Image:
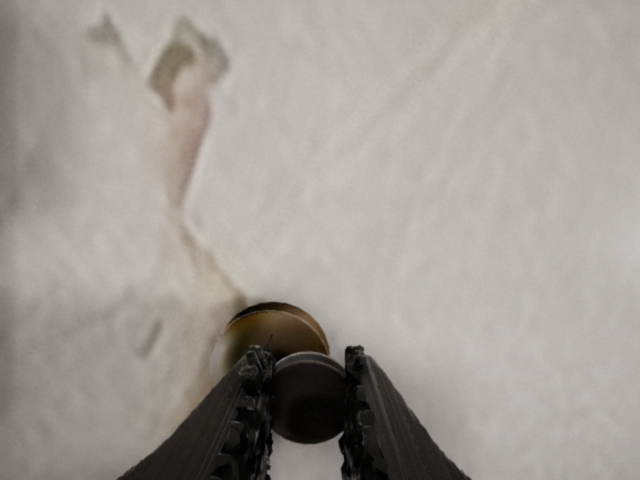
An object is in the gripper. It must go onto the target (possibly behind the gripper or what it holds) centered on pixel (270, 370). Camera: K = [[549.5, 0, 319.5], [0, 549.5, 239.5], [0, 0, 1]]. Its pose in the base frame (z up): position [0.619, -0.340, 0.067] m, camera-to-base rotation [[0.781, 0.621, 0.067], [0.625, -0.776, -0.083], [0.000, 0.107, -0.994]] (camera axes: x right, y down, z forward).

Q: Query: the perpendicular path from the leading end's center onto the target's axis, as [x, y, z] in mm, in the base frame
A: [-7.4, -2.8, 0.0]
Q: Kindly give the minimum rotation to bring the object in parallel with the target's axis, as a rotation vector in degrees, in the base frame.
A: [-8, -6, 0]
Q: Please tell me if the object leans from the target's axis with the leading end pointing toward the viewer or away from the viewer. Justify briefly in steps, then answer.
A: If it were straight, the object would be seen about 22° from end-on
It's seen about 32° from end-on
Its tail end leans 32 - 22 = 10° away from the viewer, so its leading end points toward the viewer
So: Toward
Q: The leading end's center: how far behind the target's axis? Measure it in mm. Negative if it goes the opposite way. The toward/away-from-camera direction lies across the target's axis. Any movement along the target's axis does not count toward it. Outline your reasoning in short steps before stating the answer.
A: Leading end at (308, 391), target at (270, 370)
Gap along the axis ≈ 4.5 mm
Pushed straight on, it lands at (308, 383)
Its miss has a component of 6.3 px away from the viewer
Scale that way ≈ 4.98 px/mm
Offset = 6.3 / 4.98 = 1.3 mm
So: 1.3
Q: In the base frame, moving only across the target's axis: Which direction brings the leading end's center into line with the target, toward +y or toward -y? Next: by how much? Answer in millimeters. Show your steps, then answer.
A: Move to the right ≈ -7.8 mm, along [0.87, 0.50, 0.00]
Move away from the viewer ≈ -1.3 mm, along [0.50, -0.87, 0.00]
y: -7.8 × 0.5 + -1.3 × -0.87 = -2.8 mm
So: -y, 2.8 mm
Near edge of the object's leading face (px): (315, 351)
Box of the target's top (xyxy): [209, 311, 330, 428]
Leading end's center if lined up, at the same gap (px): (267, 379)
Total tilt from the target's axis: 10°
